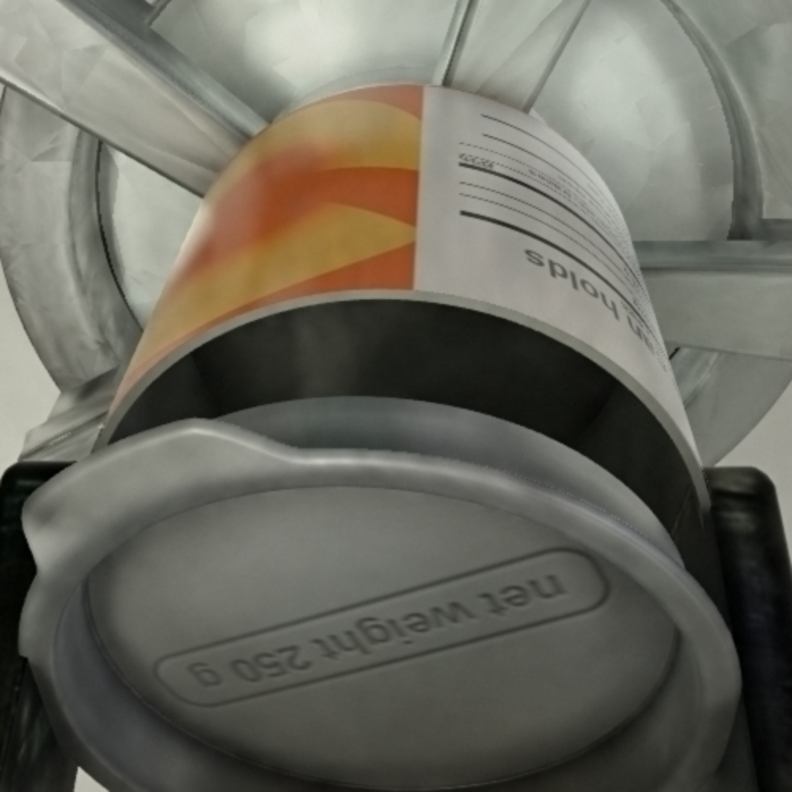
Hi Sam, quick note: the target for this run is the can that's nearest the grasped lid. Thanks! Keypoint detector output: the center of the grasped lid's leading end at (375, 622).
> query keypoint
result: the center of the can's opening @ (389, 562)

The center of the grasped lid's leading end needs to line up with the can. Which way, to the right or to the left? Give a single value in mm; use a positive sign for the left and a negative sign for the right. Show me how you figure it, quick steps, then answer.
Leading end at (375, 622), can at (389, 562)
Gap along the axis ≈ 5.5 mm
Pushed straight in, it lands at (377, 582)
Its miss has a component of 10.5 px to the left
Scale that way ≈ 9.78 px/mm
Offset = 10.5 / 9.78 = 1.1 mm
Final answer: -1.1

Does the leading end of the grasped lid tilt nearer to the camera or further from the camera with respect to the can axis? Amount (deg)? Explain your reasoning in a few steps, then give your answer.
Leading end at (375, 622)
10 mm back along its center line: (368, 713)
If it were straight, that would be at (369, 703)
The difference has a component of 10.3 px further from the camera
At about 7.53 px/mm, that's 10.3 / 7.53 = 1.4 mm
Its back end leans asin(1.4 / 10) = 8° that way, so its leading end points nearer to the camera
Final answer: Nearer, 8°

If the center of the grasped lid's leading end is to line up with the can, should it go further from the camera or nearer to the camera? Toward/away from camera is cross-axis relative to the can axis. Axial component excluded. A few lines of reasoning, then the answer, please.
Leading end at (375, 622), can at (389, 562)
Gap along the axis ≈ 5.5 mm
Pushed straight in, it lands at (377, 582)
Its miss has a component of 20.9 px further from the camera
Scale that way ≈ 7.31 px/mm
Offset = 20.9 / 7.31 = 2.9 mm
Final answer: Nearer
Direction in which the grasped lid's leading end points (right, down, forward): [0.10, -0.60, 0.79]
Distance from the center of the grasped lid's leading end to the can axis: 3.1 mm
